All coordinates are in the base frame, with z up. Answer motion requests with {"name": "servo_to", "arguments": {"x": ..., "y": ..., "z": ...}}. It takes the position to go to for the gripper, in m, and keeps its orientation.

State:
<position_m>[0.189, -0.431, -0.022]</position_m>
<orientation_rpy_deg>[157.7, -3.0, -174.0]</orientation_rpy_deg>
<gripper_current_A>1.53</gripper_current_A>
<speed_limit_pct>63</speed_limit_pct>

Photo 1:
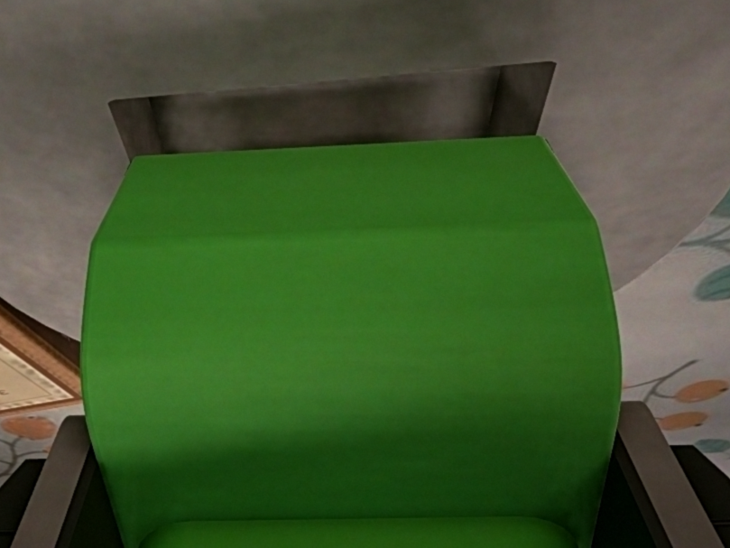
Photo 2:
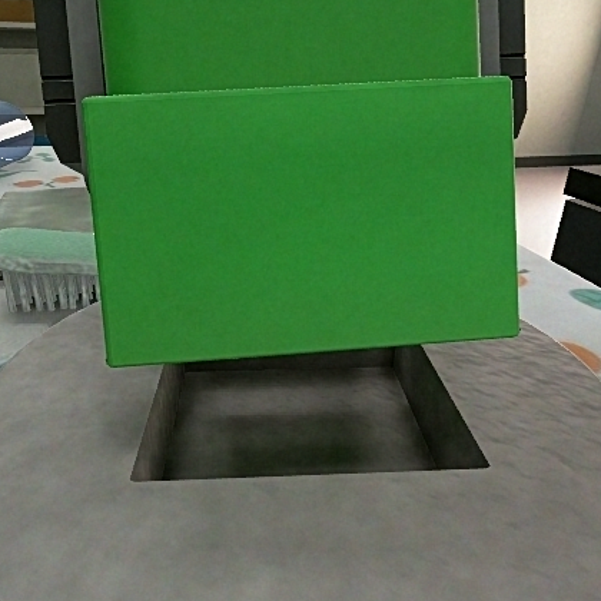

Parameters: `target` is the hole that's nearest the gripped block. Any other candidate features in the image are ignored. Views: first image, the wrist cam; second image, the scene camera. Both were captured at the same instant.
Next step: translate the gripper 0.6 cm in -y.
{"name": "servo_to", "arguments": {"x": 0.189, "y": -0.437, "z": -0.022}}

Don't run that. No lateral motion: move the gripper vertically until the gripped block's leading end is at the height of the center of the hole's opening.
{"name": "servo_to", "arguments": {"x": 0.189, "y": -0.431, "z": -0.037}}
